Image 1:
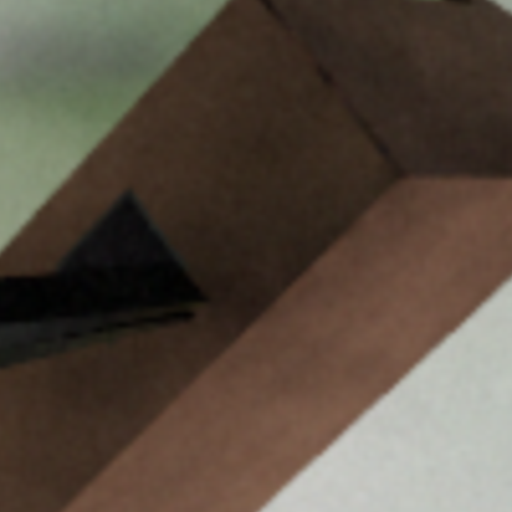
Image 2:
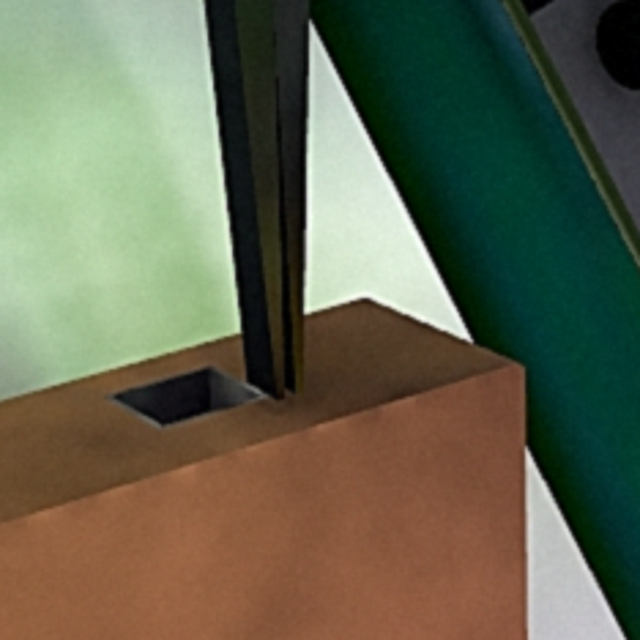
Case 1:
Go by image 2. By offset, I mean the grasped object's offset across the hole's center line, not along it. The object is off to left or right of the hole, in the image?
Right
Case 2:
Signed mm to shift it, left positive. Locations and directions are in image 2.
8.0 mm
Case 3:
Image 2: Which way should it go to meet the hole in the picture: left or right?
Left
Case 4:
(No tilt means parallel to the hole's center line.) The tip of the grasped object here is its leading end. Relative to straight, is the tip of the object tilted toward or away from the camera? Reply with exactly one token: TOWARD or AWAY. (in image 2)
AWAY
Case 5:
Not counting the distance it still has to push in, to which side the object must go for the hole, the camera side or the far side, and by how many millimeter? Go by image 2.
To the far side, 3.5 mm.
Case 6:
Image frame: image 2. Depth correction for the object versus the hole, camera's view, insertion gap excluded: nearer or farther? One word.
farther
